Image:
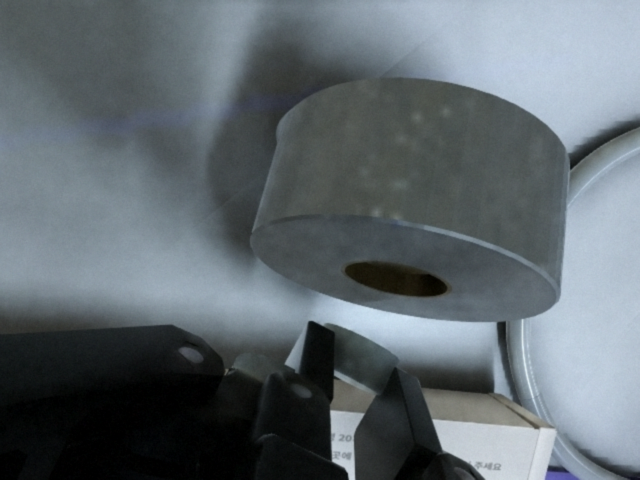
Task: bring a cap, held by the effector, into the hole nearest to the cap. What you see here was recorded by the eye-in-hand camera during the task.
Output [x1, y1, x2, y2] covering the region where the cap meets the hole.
[240, 220, 490, 470]
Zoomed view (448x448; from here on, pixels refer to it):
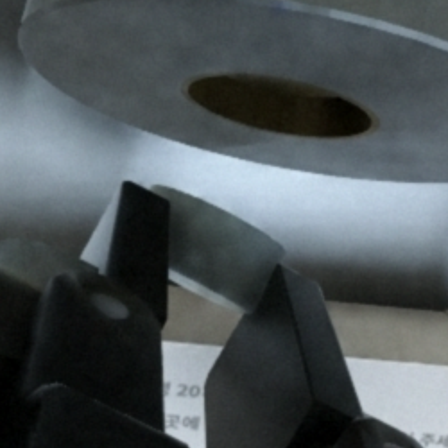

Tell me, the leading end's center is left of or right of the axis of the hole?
Left

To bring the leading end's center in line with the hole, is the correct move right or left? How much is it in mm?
Right, 5 mm
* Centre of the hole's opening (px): (277, 108)

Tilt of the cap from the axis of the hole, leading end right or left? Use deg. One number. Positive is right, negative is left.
14

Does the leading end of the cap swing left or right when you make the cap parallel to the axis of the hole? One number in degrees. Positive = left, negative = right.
14
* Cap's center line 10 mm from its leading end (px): (187, 283)
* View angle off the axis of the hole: 74°
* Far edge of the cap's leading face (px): (217, 230)
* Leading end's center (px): (217, 219)

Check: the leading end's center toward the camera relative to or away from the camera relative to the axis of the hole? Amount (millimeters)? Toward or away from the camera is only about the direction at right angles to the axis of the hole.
Away, 16 mm

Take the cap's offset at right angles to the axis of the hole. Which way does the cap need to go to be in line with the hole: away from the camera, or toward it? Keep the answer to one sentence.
It needs to go toward the camera.
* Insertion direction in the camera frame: [0.22, -0.92, 0.32]
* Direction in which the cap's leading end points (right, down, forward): [0.45, -0.85, 0.28]
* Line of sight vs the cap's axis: 82°
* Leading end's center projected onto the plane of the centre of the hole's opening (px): (235, 129)
